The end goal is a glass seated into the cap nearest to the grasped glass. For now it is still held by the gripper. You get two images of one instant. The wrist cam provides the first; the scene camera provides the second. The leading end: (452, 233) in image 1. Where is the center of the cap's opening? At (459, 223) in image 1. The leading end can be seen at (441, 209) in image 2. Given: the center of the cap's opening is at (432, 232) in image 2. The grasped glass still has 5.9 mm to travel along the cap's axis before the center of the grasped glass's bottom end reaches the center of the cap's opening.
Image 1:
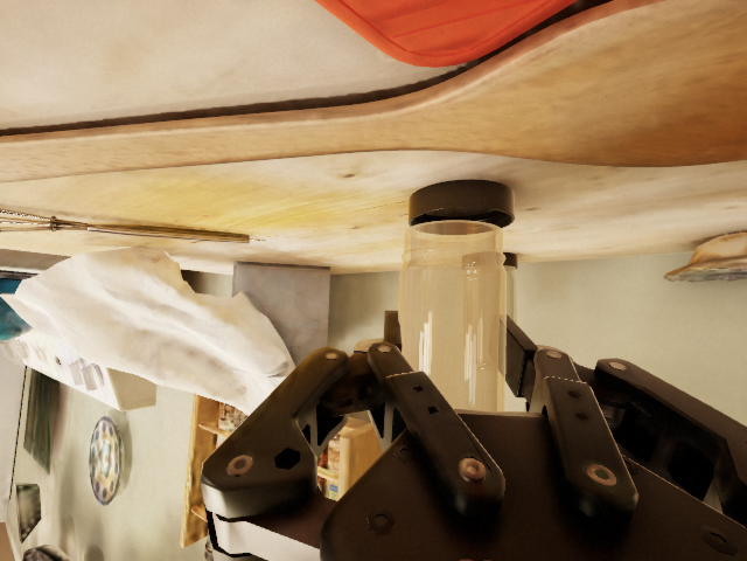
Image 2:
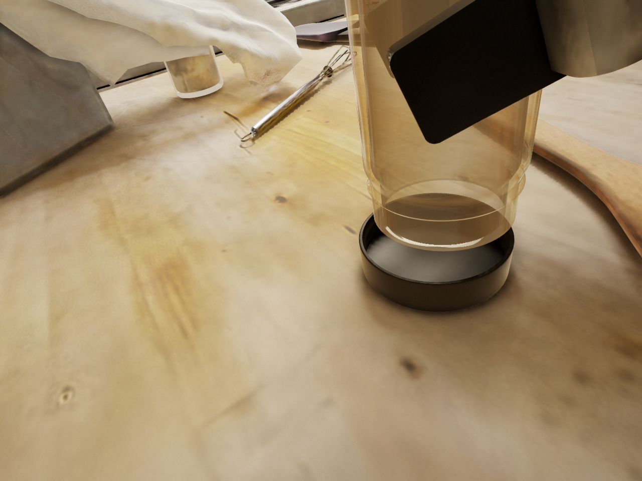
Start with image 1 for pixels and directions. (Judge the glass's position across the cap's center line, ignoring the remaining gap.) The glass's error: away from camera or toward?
Toward the camera.
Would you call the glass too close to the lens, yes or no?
Yes
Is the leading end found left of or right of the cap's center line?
Left
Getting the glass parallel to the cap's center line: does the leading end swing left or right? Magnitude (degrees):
Left, 1 deg
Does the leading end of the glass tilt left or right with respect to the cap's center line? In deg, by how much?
Right, 1 deg
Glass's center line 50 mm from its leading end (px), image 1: (449, 340)
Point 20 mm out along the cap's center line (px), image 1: (459, 264)
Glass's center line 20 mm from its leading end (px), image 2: (442, 153)
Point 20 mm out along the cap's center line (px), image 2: (433, 180)
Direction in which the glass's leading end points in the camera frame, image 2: [0.17, 0.79, 0.59]
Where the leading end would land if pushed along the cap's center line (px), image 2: (440, 223)
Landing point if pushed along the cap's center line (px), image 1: (452, 221)
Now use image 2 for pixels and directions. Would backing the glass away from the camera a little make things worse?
Yes
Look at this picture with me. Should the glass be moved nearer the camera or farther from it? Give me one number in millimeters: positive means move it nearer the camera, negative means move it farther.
+5.0 mm
